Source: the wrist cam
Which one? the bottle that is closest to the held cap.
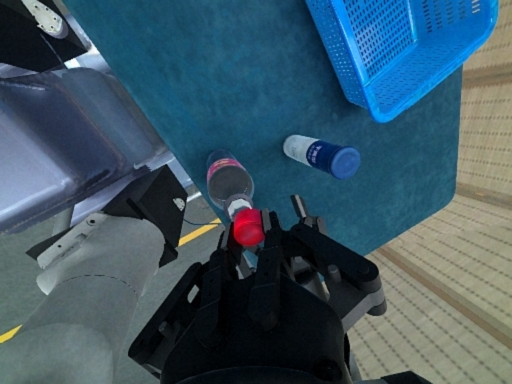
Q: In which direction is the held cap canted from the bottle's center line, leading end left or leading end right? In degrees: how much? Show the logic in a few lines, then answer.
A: Leading end at (249, 220)
10 mm back along its center line: (250, 227)
If it were straight, that would be at (252, 226)
The difference has a component of 2.4 px left
At about 1.09 px/mm, that's 2.4 / 1.09 = 2.2 mm
Its back end leans asin(2.2 / 10) = 13° that way, so its leading end points right
Final answer: Right, 13 degrees

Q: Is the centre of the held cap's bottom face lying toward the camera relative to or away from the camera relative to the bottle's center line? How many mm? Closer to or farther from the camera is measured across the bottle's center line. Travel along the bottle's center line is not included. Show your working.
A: Leading end at (249, 220), bottle at (242, 216)
Gap along the axis ≈ 6.3 mm
Pushed straight on, it lands at (248, 217)
Its miss has a component of 3.6 px away from the camera
Scale that way ≈ 0.86 px/mm
Offset = 3.6 / 0.86 = 4.2 mm
Final answer: Away, 4.2 mm

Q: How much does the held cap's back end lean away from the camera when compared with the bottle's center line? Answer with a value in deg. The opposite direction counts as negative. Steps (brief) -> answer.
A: Leading end at (249, 220)
10 mm back along its center line: (250, 227)
If it were straight, that would be at (252, 226)
The difference has a component of 0.7 px away from the camera
At about 0.9 px/mm, that's 0.7 / 0.9 = 0.8 mm
Its back end leans asin(0.8 / 10) = 5° that way, so its leading end points toward the camera
Final answer: 5
